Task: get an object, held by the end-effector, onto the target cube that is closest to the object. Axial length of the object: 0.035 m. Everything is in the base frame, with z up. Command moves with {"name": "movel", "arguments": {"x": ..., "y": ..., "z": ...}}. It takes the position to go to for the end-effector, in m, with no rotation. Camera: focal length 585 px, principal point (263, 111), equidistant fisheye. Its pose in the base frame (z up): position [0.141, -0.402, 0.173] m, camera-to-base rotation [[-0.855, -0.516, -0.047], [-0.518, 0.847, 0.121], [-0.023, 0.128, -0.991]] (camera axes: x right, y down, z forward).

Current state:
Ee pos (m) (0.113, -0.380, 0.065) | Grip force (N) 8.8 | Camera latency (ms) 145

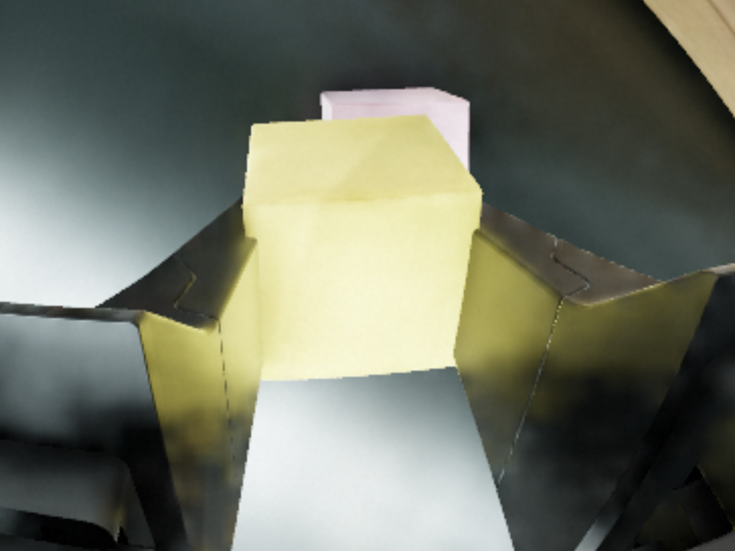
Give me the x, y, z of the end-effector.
(0.113, -0.380, 0.065)

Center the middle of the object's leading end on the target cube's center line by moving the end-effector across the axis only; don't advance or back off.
{"name": "movel", "arguments": {"x": 0.098, "y": -0.389, "z": 0.065}}
